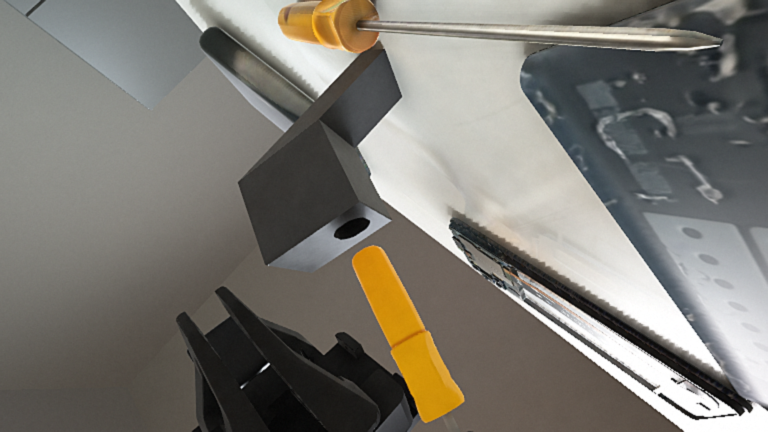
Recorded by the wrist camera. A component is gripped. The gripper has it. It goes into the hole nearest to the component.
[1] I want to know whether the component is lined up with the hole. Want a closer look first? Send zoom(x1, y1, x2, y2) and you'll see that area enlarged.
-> zoom(280, 180, 470, 370)
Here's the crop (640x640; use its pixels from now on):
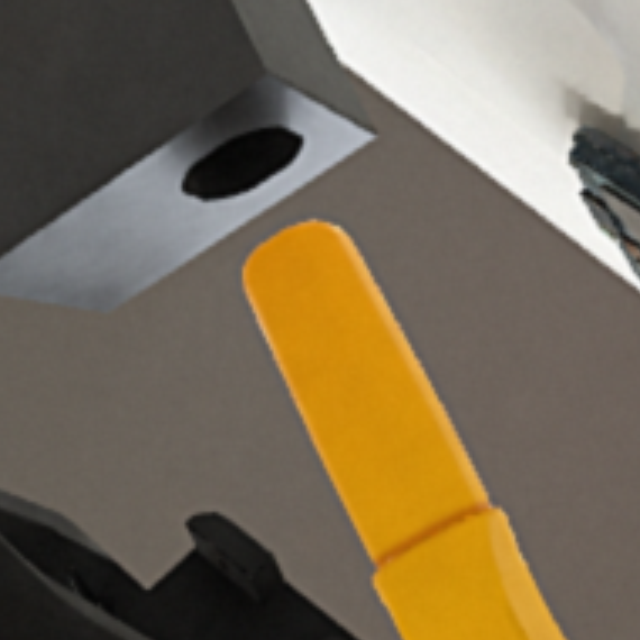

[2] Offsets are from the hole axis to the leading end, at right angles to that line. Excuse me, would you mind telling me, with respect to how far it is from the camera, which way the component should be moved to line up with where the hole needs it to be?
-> Nearer the camera

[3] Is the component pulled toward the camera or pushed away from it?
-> pushed

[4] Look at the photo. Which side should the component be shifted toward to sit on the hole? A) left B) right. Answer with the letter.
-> A

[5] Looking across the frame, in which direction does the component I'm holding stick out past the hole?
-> To the right.

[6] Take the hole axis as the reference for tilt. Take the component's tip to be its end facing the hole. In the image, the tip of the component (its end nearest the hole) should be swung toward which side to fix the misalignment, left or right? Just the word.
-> right

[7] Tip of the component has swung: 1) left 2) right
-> 1
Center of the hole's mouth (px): (243, 164)
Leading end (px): (287, 242)
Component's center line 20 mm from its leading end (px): (380, 428)
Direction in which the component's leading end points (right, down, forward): [-0.44, -0.80, 0.40]
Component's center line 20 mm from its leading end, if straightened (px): (375, 431)
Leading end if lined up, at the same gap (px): (273, 229)
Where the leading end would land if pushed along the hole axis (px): (257, 179)
